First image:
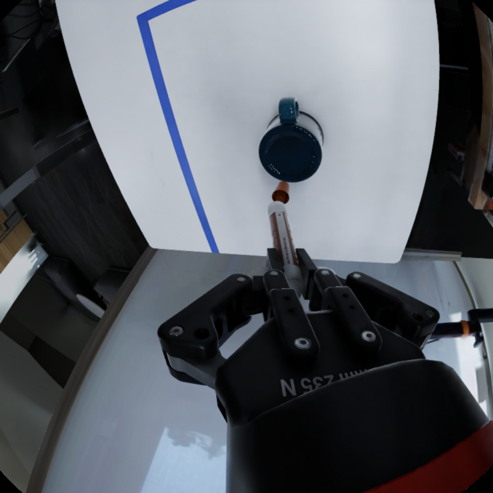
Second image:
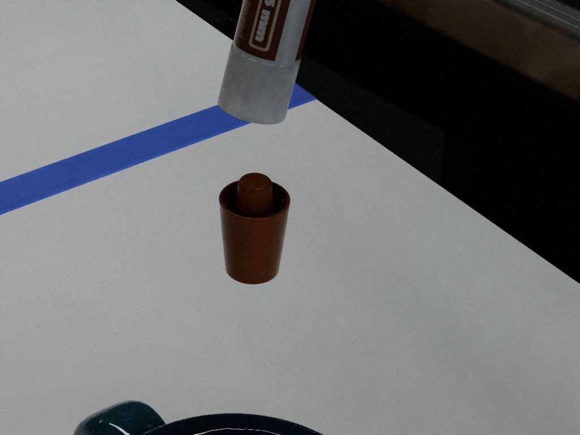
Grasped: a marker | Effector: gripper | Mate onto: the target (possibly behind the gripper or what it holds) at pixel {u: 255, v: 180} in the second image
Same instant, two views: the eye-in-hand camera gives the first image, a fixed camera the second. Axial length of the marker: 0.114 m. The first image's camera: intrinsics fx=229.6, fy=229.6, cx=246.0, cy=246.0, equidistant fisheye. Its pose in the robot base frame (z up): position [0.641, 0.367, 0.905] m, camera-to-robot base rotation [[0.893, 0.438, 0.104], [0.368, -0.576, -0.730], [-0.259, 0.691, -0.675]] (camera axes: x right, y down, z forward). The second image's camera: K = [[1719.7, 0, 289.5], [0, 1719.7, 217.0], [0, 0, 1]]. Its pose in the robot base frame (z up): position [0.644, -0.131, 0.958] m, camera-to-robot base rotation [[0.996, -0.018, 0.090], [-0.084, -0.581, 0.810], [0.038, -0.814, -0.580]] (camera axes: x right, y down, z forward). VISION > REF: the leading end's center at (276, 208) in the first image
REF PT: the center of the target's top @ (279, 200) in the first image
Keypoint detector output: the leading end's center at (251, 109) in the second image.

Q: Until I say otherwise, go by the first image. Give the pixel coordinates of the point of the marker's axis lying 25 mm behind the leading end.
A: (279, 224)
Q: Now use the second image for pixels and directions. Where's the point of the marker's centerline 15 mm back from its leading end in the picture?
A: (265, 55)
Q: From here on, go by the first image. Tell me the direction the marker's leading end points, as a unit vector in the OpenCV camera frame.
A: [0.00, -0.67, 0.74]
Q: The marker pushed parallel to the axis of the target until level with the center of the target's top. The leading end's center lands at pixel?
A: (279, 197)
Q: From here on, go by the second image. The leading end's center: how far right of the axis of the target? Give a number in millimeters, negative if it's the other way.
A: -2
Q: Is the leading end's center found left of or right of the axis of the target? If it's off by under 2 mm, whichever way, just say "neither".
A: neither
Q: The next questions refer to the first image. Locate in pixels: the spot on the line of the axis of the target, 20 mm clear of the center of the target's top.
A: (276, 211)
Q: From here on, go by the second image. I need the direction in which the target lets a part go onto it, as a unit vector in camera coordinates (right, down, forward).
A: [-0.04, 0.81, 0.58]
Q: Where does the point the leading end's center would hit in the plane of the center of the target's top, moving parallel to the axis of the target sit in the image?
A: (249, 174)
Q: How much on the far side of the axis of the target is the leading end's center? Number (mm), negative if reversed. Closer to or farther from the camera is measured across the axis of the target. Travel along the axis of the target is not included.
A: 3
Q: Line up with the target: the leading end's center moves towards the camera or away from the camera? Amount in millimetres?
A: 3 mm towards
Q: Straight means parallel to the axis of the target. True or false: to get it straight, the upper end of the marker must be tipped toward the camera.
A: True
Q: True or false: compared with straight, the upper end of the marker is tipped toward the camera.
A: False
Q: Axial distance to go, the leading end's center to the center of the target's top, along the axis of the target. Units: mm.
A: 20 mm
